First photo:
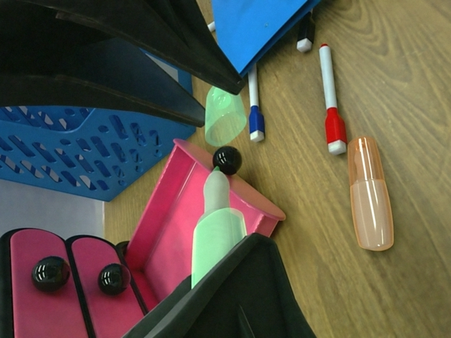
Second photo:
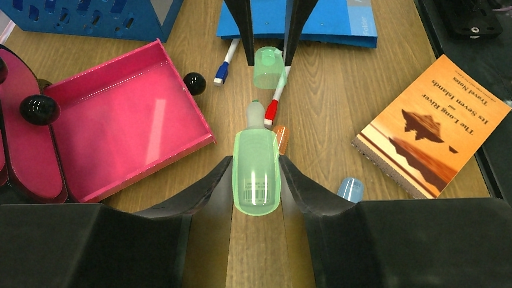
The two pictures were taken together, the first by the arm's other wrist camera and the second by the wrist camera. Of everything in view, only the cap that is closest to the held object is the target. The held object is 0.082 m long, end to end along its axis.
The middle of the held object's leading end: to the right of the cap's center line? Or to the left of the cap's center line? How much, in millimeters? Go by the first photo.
left, 6.9 mm

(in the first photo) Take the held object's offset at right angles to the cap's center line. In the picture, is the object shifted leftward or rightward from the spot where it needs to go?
It's shifted leftward.

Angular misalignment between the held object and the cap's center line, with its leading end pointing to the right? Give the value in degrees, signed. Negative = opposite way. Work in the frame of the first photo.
1

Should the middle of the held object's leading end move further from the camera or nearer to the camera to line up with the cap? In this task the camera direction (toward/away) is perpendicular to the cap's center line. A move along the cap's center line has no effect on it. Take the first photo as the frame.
nearer
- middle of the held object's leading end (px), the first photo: (215, 168)
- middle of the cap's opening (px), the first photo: (225, 129)
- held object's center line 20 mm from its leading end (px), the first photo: (216, 199)
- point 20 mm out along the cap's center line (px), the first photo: (228, 157)
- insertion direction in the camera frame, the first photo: [-0.07, -0.71, 0.70]
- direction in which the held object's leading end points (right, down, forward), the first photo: [-0.05, -0.71, 0.70]
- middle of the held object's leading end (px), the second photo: (255, 99)
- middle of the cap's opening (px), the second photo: (270, 81)
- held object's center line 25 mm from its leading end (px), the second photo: (255, 126)
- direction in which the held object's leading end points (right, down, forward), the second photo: [-0.01, -0.79, 0.61]
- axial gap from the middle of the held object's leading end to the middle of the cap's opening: 17.6 mm
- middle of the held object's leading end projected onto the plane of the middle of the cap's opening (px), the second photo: (254, 83)
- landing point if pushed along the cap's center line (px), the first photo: (213, 144)

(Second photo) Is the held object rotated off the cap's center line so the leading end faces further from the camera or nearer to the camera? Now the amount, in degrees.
further, 1°
